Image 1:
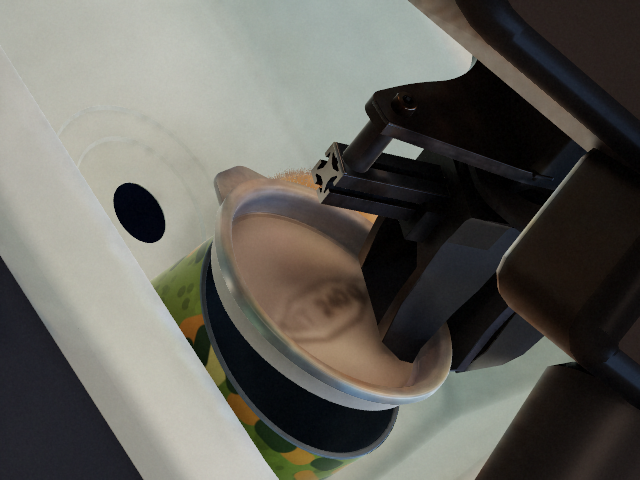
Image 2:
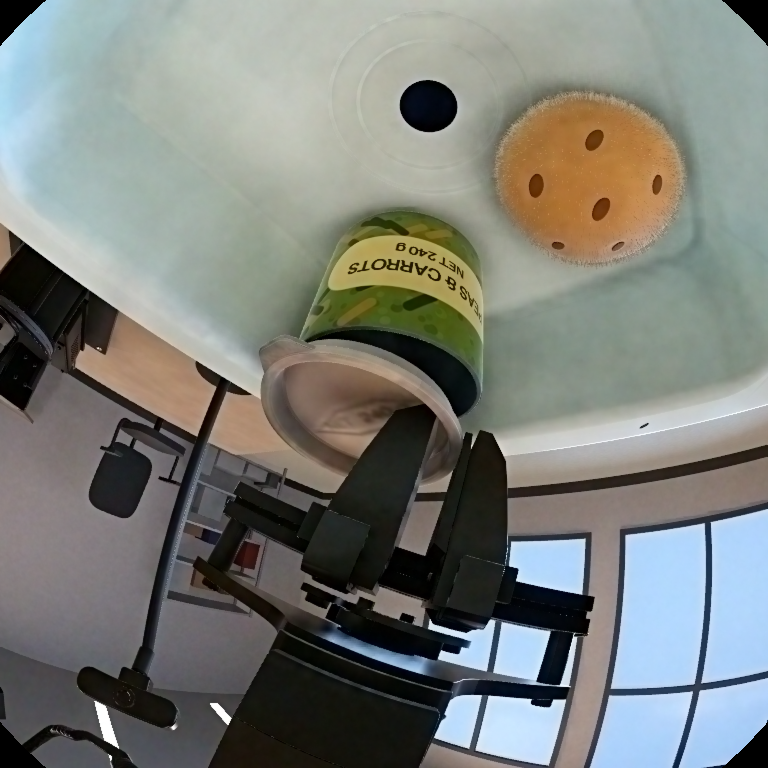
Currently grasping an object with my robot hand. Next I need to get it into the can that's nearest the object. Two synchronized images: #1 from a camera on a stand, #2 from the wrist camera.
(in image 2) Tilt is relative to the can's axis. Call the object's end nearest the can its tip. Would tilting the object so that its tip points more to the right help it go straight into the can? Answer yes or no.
no
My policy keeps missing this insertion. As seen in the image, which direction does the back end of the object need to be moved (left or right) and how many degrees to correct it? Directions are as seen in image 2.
Right, 7 degrees
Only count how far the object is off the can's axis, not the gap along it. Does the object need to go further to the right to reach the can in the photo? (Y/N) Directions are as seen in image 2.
Y
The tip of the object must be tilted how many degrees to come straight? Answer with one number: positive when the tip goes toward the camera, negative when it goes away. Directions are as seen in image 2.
+11°
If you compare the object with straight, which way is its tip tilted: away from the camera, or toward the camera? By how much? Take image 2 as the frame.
Away from the camera, 11 degrees
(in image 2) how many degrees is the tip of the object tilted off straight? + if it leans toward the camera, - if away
-11°
